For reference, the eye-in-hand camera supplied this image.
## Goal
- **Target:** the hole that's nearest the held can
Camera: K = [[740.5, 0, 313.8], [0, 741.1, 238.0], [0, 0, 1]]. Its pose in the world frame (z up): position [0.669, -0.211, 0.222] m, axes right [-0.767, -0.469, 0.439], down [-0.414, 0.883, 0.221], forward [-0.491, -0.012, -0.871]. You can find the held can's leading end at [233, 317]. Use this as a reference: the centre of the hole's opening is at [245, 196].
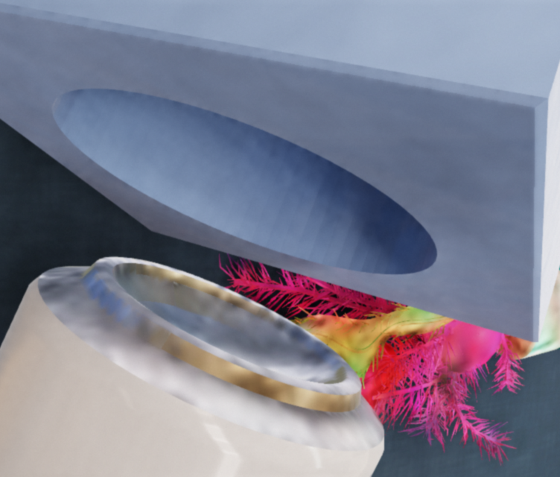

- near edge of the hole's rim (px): [264, 130]
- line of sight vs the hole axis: 75°
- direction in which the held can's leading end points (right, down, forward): [0.44, -0.90, -0.07]
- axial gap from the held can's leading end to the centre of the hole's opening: 21.2 mm
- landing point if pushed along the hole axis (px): [276, 208]
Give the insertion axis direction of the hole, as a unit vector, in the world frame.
[0.00, -0.97, -0.26]
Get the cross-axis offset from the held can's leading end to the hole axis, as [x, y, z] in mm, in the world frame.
[5.0, 0.9, -3.2]
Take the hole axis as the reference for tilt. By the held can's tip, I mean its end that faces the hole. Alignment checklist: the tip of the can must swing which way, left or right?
left
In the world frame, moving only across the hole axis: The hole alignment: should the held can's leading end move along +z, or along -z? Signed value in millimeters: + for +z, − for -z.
-3.2
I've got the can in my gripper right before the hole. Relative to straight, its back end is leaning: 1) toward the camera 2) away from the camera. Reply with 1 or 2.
2
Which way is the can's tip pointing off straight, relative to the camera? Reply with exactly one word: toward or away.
toward
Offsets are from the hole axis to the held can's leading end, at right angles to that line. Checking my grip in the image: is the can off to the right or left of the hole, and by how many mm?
Right, 6.0 mm
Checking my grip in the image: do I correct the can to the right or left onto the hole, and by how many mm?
Left, 6.0 mm
